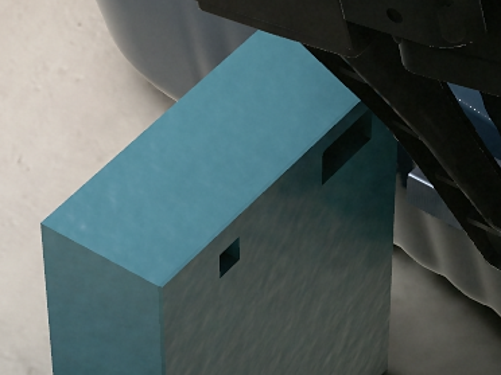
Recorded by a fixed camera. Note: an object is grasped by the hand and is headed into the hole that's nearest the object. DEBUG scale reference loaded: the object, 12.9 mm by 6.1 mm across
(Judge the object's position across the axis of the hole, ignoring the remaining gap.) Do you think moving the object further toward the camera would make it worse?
No
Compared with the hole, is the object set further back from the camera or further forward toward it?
Further back
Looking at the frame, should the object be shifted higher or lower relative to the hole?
Lower
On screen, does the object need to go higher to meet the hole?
No
